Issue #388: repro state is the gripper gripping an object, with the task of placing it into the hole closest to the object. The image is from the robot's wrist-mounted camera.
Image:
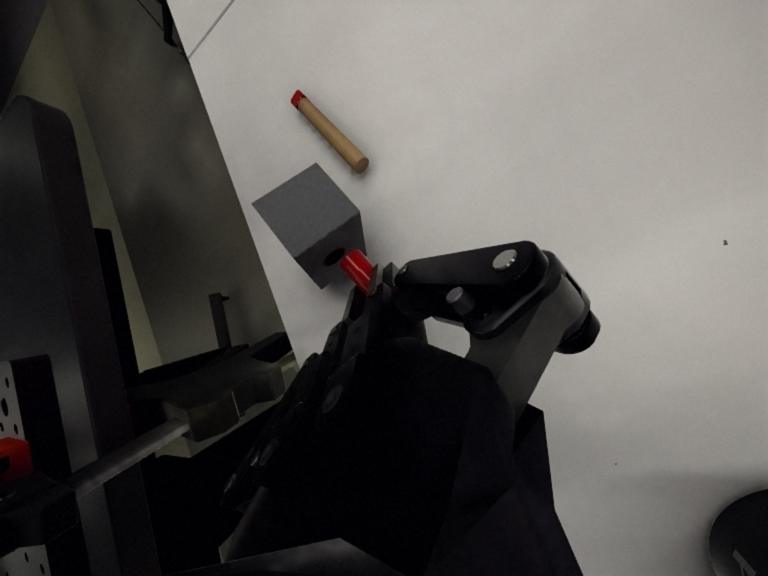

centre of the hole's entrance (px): [334, 257]
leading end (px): [349, 257]
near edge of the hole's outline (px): [330, 253]
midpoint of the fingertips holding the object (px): [376, 286]
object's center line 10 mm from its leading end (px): [360, 269]
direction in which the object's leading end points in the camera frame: [-0.64, -0.75, 0.16]
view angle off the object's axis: 71°
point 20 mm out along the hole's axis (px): [353, 280]
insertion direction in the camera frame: [-0.63, -0.75, 0.21]
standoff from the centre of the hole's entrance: 0.8 cm
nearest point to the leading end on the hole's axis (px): [341, 266]
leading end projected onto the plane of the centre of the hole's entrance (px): [342, 248]
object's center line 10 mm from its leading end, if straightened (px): [359, 269]

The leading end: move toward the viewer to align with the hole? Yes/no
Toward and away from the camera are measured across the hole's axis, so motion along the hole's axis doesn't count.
no

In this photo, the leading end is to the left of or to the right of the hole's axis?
right

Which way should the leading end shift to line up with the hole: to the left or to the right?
left

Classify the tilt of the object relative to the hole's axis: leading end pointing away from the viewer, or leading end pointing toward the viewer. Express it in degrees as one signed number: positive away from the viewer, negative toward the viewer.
-3

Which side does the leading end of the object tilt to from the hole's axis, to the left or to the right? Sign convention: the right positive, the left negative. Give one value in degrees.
-1
